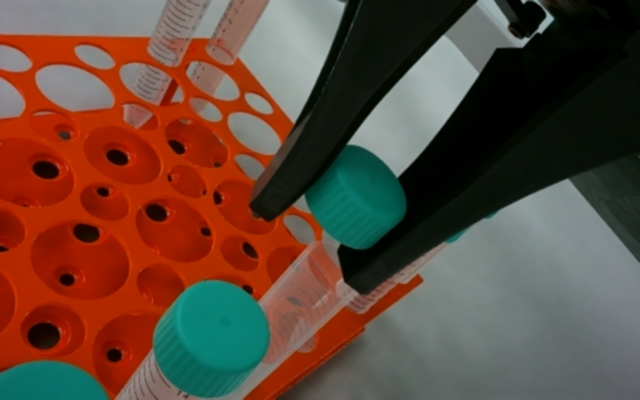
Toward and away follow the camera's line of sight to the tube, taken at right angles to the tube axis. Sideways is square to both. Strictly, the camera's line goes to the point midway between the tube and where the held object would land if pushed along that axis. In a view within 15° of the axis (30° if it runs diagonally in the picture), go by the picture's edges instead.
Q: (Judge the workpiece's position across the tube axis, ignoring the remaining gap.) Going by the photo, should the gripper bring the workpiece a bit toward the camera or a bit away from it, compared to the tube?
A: A bit away from the camera, 5.2 mm.
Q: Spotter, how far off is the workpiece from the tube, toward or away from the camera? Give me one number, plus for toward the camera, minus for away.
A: +5.2 mm
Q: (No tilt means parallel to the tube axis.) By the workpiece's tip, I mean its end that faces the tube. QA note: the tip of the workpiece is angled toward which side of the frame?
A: Left
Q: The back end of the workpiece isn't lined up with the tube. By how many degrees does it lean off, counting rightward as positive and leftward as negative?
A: +6°
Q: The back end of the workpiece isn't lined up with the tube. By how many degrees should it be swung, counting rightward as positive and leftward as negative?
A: -6°
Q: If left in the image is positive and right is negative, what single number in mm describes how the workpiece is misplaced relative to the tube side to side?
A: +8.3 mm
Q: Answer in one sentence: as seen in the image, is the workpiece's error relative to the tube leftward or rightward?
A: Its error is leftward.
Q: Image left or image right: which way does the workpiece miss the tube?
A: Image left
